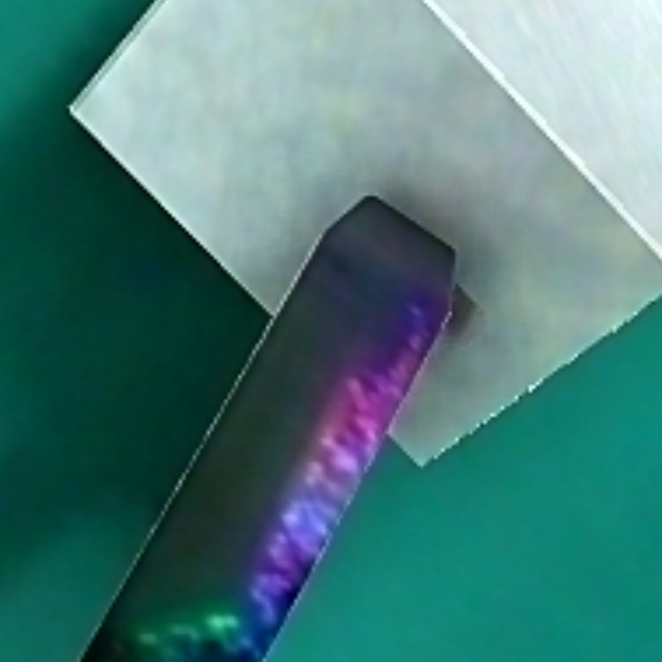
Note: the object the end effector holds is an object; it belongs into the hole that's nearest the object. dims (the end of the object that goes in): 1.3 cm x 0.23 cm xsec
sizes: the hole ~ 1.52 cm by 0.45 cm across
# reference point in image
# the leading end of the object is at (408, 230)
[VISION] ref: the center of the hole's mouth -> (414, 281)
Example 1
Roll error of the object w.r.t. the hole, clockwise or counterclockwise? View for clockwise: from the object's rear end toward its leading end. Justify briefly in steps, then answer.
Across its leading end, its midline runs from (358, 197) to (457, 264)
Matched to the hole, that would run from (367, 188) to (448, 272)
So it's rolled about 10° counterclockwise
Answer: counterclockwise

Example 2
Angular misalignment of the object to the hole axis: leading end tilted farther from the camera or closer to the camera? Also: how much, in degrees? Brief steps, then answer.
Leading end at (408, 230)
50 mm back along its center line: (216, 579)
If it were straight, that would be at (239, 546)
The difference has a component of 40.0 px farther from the camera
At about 12.23 px/mm, that's 40.0 / 12.23 = 3.3 mm
Its rear end leans asin(3.3 / 50) = 4° that way, so its leading end points closer to the camera
Answer: closer, 4°

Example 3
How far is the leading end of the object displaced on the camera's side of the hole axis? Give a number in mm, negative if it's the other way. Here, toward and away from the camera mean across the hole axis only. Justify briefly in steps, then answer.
Leading end at (408, 230), hole at (414, 281)
Gap along the axis ≈ 1.1 mm
Pushed straight in, it lands at (411, 225)
Its miss has a component of 53.1 px closer to the camera
Scale that way ≈ 12.27 px/mm
Offset = 53.1 / 12.27 = 4.3 mm
Answer: 4.3
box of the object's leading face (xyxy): [357, 192, 459, 268]
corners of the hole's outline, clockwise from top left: (336, 240), (378, 202), (493, 322), (448, 357)
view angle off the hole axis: 26°
